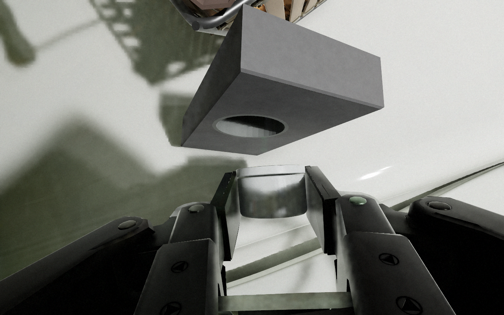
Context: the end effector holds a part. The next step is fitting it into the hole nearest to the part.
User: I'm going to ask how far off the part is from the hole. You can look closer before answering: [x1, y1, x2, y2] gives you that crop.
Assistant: [190, 50, 390, 250]
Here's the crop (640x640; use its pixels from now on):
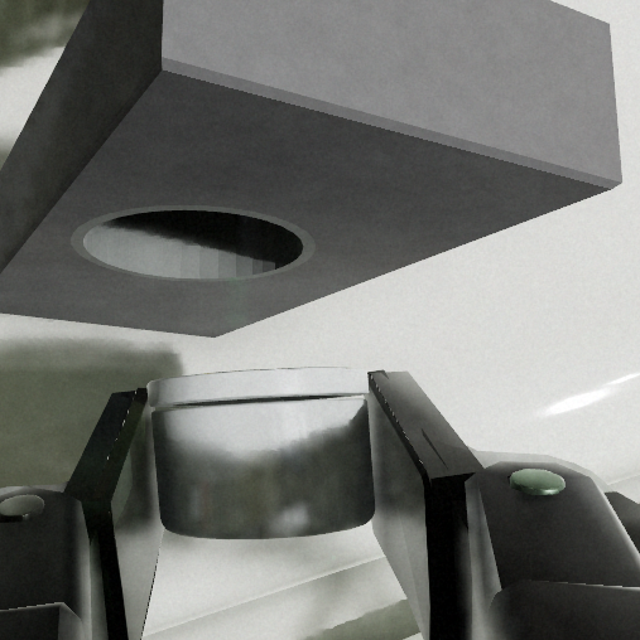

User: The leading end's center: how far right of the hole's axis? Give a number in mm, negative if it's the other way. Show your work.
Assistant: Leading end at (255, 376), hole at (193, 249)
Gap along the axis ≈ 18.8 mm
Pushed straight in, it lands at (257, 249)
Its miss has a component of 64.2 px right
Scale that way ≈ 6.85 px/mm
Offset = 64.2 / 6.85 = 9.4 mm
Answer: +9.4

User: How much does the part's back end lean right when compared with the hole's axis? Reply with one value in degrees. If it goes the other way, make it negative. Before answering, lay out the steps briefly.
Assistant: Leading end at (255, 376)
20 mm back along its center line: (264, 520)
If it were straight, that would be at (254, 521)
The difference has a component of 11.5 px right
At about 7.3 px/mm, that's 11.5 / 7.3 = 1.6 mm
Its back end leans asin(1.6 / 20) = 5° that way, so its leading end points left
Answer: +5

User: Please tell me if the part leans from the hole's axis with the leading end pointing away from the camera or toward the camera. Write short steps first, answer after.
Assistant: If it were straight, the part would be seen about 82° from end-on
It's seen about 87° from end-on
Its back end leans 87 - 82 = 5° away from the camera, so its leading end points toward the camera
Answer: toward

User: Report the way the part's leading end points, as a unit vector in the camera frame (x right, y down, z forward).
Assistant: [-0.06, -0.99, 0.11]

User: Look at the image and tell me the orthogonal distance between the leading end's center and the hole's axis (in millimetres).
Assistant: 9.4 mm
